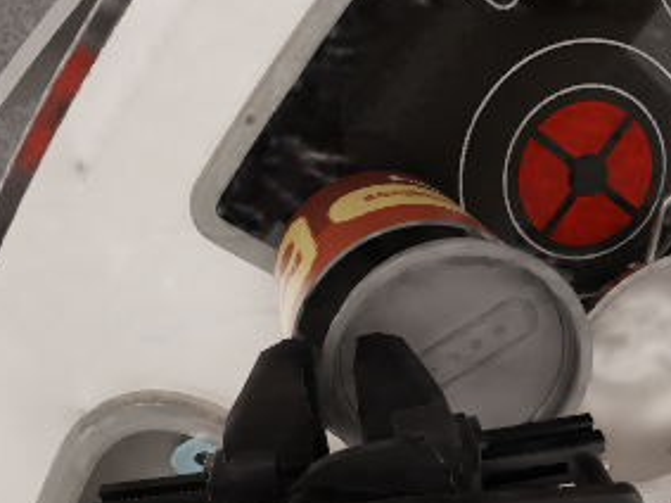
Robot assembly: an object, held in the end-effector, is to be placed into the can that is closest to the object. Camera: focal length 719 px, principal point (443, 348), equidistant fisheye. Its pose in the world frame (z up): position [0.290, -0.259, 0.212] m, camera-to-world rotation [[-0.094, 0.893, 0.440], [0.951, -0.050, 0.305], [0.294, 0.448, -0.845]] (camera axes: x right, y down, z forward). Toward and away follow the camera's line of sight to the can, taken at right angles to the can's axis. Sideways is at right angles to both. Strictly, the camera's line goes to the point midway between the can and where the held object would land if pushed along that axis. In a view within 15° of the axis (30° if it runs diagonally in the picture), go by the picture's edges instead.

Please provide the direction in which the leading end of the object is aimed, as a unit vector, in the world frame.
[-0.01, 0.13, -0.99]

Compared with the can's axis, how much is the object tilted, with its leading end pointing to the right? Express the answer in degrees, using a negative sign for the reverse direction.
+6

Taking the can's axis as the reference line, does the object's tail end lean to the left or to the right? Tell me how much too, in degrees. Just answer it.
6 deg left

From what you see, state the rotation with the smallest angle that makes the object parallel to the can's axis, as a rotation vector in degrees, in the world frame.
[-7, 0, 0]

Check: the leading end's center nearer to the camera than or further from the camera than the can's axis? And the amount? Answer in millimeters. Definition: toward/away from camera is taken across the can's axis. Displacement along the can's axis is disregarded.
4 mm further

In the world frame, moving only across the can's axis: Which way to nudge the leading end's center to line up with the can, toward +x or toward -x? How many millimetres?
1 mm -x

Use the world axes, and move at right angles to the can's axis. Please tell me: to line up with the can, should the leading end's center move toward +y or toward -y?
-y

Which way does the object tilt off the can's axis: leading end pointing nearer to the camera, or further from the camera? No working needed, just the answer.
Further

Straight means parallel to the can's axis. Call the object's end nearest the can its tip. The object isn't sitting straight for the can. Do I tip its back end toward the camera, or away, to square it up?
Away

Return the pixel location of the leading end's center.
(453, 355)

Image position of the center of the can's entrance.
(420, 345)

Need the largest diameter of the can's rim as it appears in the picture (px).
249

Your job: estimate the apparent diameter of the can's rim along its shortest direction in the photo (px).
214

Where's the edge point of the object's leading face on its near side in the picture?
(391, 255)

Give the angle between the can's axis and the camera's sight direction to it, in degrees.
31

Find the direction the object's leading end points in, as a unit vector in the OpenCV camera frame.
[-0.17, -0.46, 0.87]

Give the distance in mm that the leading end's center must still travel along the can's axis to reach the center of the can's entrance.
5 mm

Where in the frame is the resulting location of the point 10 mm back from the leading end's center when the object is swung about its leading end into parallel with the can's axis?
(466, 375)

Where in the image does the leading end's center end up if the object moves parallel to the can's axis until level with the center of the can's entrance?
(446, 346)
